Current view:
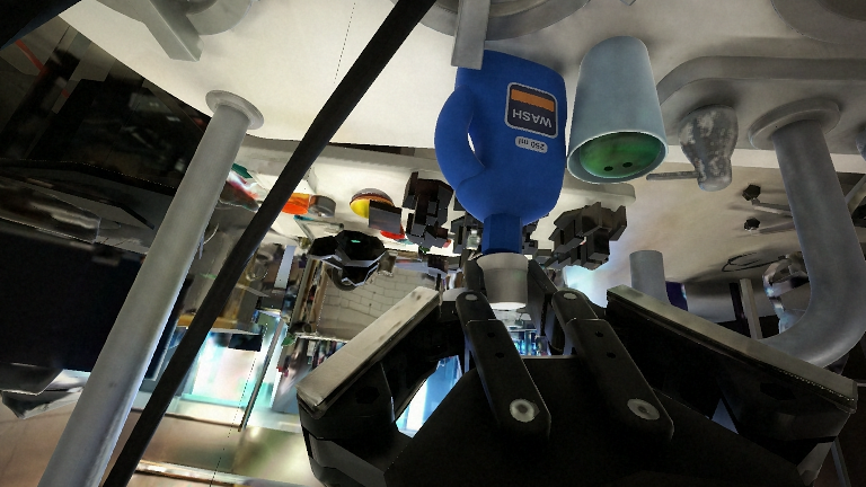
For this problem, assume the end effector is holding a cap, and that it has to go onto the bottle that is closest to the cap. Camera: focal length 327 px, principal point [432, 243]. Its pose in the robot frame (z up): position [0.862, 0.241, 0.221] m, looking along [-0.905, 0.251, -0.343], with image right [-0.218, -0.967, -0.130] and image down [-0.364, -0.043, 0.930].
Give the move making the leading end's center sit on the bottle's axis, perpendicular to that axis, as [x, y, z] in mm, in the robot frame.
[-0.6, 0.4, 0.0]
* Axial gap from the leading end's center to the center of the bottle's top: 3.3 mm
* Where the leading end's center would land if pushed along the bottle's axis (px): [501, 254]
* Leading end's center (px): [501, 260]
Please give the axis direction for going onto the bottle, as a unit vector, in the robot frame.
[0.00, 0.00, -1.00]
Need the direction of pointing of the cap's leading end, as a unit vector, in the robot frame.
[0.03, 0.12, -0.99]
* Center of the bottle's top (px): [501, 254]
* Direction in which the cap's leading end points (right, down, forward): [0.01, -0.94, 0.35]
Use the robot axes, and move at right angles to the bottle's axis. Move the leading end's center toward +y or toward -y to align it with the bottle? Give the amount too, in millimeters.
+y, 0.4 mm
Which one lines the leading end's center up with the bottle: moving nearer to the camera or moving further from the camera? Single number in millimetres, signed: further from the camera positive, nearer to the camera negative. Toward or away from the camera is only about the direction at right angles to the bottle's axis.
+0.6
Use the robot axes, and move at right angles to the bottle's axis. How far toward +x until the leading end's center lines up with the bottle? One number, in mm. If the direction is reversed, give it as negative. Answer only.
-0.6
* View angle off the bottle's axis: 71°
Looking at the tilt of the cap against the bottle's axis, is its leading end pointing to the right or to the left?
Left
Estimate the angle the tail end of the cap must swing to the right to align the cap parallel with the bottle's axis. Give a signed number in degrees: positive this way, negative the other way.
-7
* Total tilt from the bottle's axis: 7°
